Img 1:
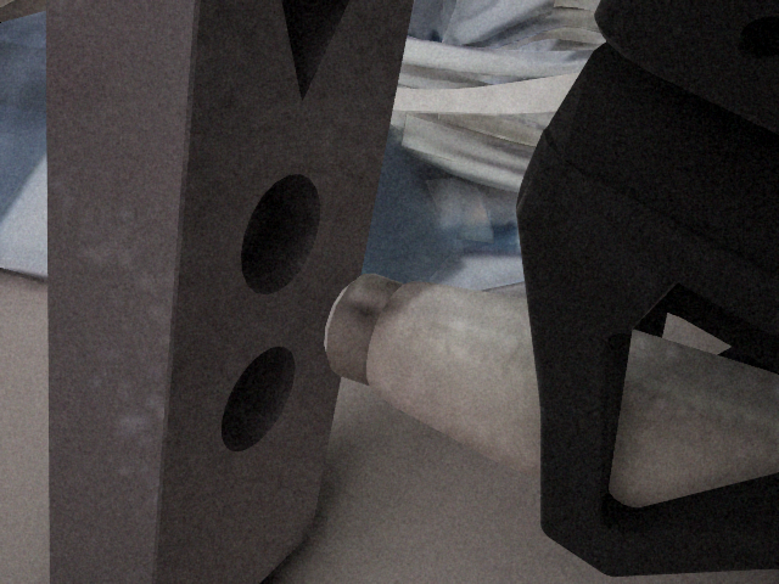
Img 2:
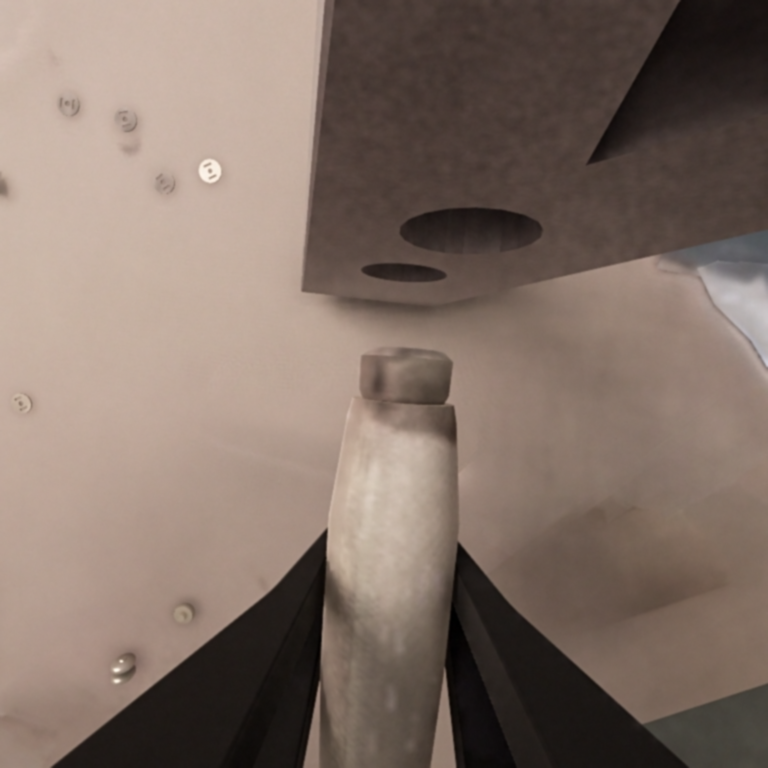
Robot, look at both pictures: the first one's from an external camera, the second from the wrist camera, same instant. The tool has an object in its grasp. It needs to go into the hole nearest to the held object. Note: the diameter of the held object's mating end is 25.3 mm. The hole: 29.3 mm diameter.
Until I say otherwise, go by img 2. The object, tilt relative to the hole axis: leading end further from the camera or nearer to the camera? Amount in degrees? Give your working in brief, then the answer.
If it were straight, the object would be seen about 91° from end-on
It's seen about 85° from end-on
Its back end leans 91 - 85 = 6° nearer to the camera, so its leading end points further from the camera
Final answer: Further, 6°

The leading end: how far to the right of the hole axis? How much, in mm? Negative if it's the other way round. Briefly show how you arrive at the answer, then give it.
Leading end at [406, 351], hole at [467, 235]
Gap along the axis ≈ 25.5 mm
Pushed straight in, it lands at [416, 241]
Its miss has a component of 51.1 px to the left
Scale that way ≈ 4.54 px/mm
Offset = 51.1 / 4.54 = 11.3 mm
Final answer: -11.3

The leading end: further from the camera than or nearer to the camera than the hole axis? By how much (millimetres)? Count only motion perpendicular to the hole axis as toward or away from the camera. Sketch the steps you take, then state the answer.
Img 2: leading end at [406, 351], hole at [467, 235]
Img 1: leading end at [349, 321], hole at [283, 235]
Let g be the gap along the axis, d the offset away from img 2's camera, and s the offset to the right in img 2
s ≈ -11.3 mm
In img 2 it looks 25.6 mm out along the axis: 0.95 g + 0.3 d + 0.02 s = 25.6
In img 1 it looks 11.8 mm across the axis (down is positive): 0.69 d - 0.72 s = 11.8
Solving: g = 25.5 mm, d = 5.3 mm
Final answer: Further, 5.3 mm

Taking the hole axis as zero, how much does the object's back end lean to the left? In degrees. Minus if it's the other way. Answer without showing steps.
-1

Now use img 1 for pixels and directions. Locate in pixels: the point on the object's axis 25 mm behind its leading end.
[455, 358]

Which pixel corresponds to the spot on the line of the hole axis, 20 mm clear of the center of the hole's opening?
[355, 264]

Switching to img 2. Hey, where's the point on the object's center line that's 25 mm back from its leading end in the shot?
[398, 454]

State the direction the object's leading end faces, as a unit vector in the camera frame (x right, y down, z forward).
[0.08, -1.00, -0.02]

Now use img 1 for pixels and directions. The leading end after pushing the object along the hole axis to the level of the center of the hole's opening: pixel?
[255, 280]

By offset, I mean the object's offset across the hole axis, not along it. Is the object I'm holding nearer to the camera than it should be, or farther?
It's nearer than it should be.

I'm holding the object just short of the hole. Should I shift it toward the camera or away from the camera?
I should shift it away from the camera.

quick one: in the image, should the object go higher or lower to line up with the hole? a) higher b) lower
a

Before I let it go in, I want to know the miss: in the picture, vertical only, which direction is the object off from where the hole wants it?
Down
